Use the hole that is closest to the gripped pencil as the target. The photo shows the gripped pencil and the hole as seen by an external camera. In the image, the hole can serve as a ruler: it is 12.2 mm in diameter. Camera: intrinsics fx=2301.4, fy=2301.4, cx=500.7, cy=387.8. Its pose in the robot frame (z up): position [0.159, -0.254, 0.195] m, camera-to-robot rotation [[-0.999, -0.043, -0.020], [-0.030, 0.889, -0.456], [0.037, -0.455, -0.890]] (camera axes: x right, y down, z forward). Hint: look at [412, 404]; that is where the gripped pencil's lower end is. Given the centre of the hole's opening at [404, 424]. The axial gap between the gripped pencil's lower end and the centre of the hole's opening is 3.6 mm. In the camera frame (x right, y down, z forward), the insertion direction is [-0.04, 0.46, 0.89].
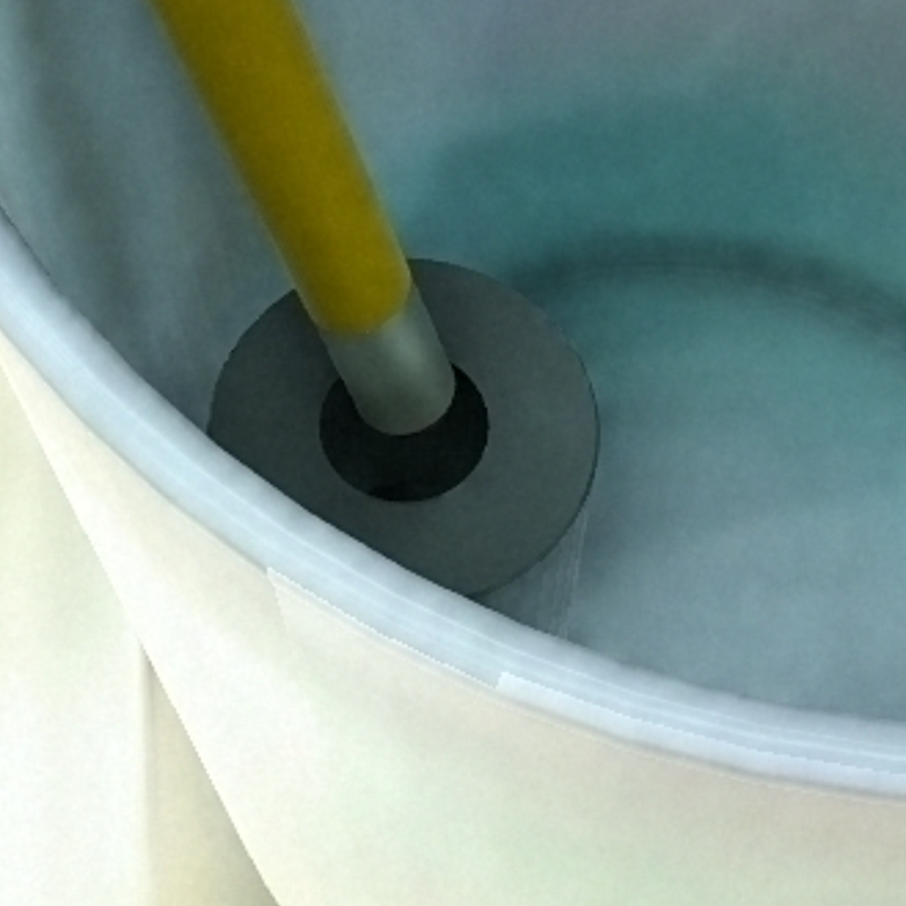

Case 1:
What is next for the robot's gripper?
Swing the gripped pencil's back end 14° right and 5° toward the camera, pivoting on its leading end. Then guide it straight in.

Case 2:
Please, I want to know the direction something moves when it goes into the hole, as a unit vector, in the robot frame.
[0.00, 0.00, -1.00]

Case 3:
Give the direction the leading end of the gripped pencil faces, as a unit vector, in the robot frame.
[-0.24, 0.07, -0.97]

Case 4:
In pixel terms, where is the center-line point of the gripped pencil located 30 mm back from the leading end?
[292, 148]

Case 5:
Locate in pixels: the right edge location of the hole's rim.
[489, 425]

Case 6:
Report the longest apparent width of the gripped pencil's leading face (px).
87 px

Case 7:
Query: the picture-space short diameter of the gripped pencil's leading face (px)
72 px

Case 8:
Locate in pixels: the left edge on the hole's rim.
[318, 424]

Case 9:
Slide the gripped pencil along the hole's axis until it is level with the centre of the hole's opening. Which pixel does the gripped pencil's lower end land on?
[412, 427]

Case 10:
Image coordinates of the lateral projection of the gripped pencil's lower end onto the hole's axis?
[404, 402]
